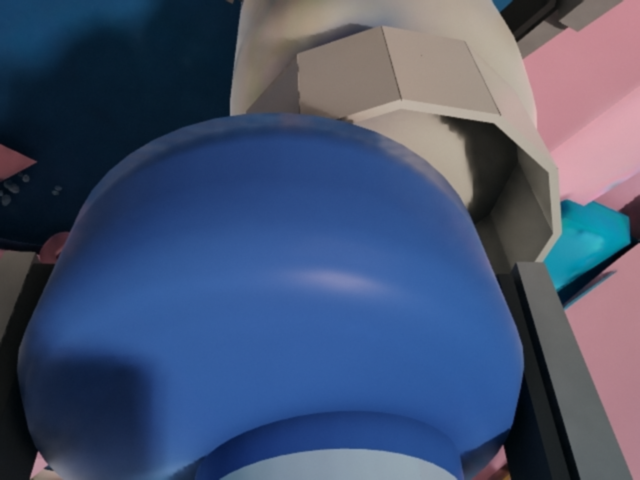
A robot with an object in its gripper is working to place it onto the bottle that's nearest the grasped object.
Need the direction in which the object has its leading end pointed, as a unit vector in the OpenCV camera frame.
[-0.05, -0.67, 0.74]
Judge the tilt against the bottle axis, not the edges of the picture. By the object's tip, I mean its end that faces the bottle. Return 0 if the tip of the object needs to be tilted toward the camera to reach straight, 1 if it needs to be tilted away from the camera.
0
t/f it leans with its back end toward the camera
true
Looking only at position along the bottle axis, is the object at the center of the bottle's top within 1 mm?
No
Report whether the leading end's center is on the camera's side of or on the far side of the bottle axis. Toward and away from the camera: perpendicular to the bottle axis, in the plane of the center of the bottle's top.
Camera's side
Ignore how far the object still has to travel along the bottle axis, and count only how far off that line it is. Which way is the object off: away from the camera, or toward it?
toward
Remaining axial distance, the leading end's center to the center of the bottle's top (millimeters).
9.0 mm
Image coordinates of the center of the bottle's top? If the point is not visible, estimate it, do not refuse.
(395, 246)
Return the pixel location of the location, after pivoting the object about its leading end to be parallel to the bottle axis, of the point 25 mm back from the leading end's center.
(278, 446)
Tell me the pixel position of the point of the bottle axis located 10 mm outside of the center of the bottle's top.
(405, 292)
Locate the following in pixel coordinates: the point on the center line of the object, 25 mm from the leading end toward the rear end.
(277, 442)
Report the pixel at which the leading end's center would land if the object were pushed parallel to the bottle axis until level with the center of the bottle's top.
(278, 247)
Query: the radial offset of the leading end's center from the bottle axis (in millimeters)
19.1 mm
